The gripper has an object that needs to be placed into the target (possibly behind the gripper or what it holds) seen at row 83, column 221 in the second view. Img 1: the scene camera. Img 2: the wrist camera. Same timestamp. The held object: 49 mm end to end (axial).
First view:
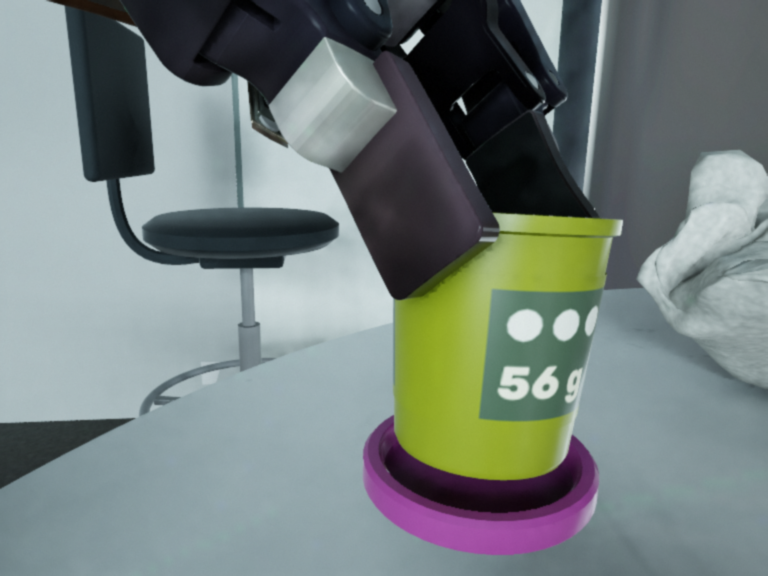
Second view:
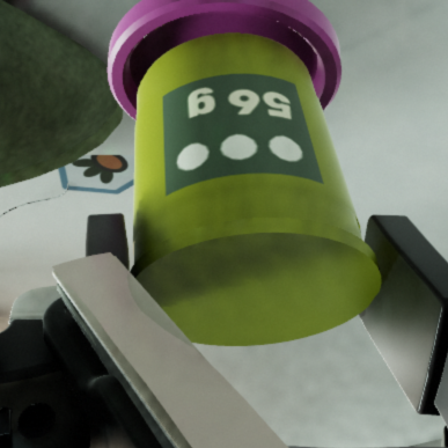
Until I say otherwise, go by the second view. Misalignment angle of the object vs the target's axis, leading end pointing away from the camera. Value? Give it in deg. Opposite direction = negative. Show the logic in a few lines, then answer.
If it were straight, the object would be seen about 51° from end-on
It's seen about 50° from end-on
Its rear end leans 51 - 50 = 1° towards the camera, so its leading end points away from the camera
Answer: 1
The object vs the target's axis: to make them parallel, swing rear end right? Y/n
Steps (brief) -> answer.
Leading end at (222,91)
30 mm back along its center line: (233,209)
If it were straight, that would be at (216,210)
The difference has a component of 16.5 px right
At about 5.09 px/mm, that's 16.5 / 5.09 = 3.2 mm
Its rear end leans asin(3.2 / 30) = 6° that way, so its leading end points left
Answer: No
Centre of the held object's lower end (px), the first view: (478,439)
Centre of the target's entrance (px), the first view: (477,449)
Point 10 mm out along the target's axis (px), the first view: (479,407)
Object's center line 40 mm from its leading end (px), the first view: (493,258)
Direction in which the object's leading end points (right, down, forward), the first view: [-0.05, 0.99, 0.15]
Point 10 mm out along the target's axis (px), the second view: (220,120)
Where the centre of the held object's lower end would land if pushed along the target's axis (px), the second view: (222,83)
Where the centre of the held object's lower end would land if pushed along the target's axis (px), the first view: (477,449)
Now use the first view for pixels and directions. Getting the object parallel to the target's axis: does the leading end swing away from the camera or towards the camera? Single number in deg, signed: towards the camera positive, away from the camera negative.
-6
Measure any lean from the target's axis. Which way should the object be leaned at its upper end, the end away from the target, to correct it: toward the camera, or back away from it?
Toward the camera
